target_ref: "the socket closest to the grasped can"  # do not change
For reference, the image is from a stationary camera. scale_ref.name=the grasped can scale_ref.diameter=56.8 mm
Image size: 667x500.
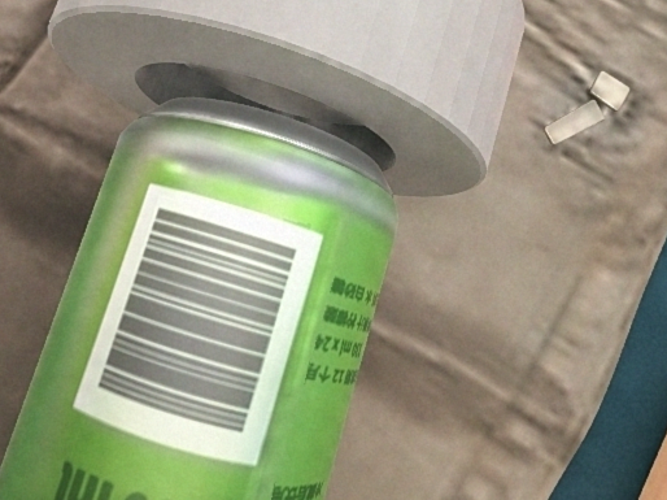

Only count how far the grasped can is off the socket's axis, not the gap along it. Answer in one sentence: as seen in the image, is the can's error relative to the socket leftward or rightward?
Its error is rightward.
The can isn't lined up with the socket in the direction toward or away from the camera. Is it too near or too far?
Too near
